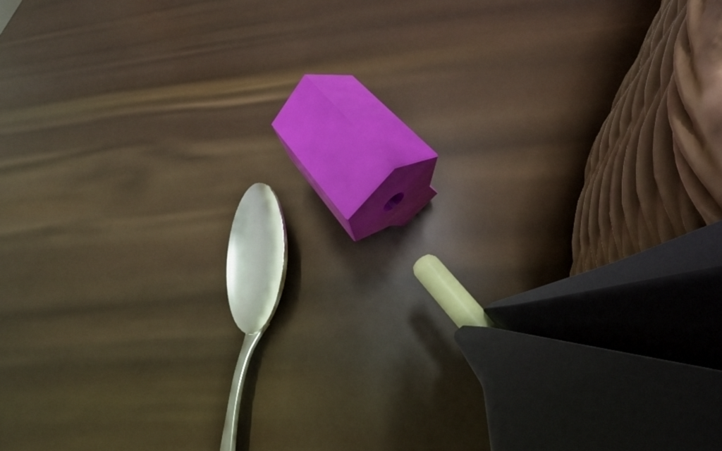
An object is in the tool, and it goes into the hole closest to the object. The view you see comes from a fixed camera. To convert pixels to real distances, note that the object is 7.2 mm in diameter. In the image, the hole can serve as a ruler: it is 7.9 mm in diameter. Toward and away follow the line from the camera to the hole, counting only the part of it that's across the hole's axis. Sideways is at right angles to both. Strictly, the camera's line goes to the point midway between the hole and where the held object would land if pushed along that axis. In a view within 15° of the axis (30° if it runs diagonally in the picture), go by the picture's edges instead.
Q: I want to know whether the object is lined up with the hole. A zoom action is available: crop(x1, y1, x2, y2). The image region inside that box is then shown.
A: crop(310, 160, 500, 350)
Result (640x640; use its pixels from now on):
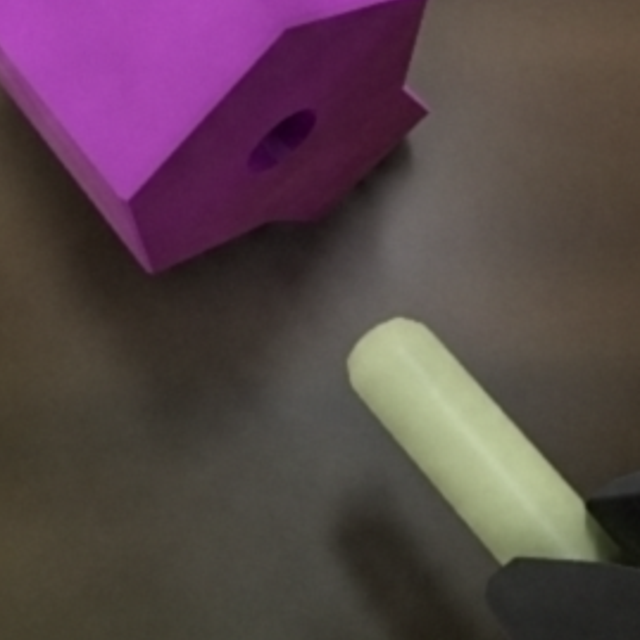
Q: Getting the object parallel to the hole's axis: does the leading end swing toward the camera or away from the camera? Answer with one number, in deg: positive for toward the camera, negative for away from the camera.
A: 6
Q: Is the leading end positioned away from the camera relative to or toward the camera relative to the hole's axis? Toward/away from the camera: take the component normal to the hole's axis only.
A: toward
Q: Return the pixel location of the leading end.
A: (370, 336)
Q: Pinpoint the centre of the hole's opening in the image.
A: (281, 141)
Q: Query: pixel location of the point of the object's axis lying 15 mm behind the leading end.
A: (508, 495)
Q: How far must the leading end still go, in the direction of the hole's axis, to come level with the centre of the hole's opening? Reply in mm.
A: 18 mm
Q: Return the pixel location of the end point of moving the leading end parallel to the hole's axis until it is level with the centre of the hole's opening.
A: (229, 171)
